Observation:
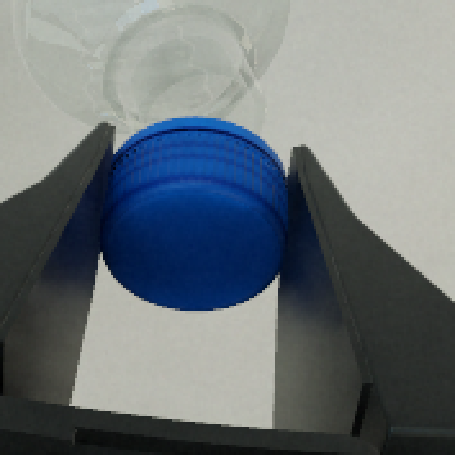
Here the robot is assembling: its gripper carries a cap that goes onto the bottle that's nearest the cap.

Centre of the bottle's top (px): (201, 122)

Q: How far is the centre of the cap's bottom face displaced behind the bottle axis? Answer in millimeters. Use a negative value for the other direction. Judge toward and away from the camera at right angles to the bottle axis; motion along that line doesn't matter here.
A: -2.0

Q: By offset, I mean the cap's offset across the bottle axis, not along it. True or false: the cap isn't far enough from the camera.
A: True
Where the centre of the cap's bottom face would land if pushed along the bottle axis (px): (172, 125)
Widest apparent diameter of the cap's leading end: 182 px
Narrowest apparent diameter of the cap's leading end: 135 px
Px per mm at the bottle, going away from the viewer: 3.9
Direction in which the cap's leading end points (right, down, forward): [0.06, -0.52, 0.85]

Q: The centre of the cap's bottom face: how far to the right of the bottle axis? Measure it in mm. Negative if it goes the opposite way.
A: -5.2

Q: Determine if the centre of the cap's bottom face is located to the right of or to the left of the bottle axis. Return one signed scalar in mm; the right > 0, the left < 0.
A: -5.2
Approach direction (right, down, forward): [-0.24, -0.52, 0.82]
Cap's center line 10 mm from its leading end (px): (194, 227)

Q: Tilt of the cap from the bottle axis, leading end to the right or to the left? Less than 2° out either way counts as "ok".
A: Right

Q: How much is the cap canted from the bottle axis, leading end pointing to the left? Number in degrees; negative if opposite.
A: -16
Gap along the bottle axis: 18.0 mm
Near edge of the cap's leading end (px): (170, 118)
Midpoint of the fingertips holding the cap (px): (205, 167)
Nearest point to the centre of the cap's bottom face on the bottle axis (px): (227, 183)

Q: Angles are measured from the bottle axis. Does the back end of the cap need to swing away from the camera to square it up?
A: Yes

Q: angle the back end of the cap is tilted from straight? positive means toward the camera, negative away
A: +6°
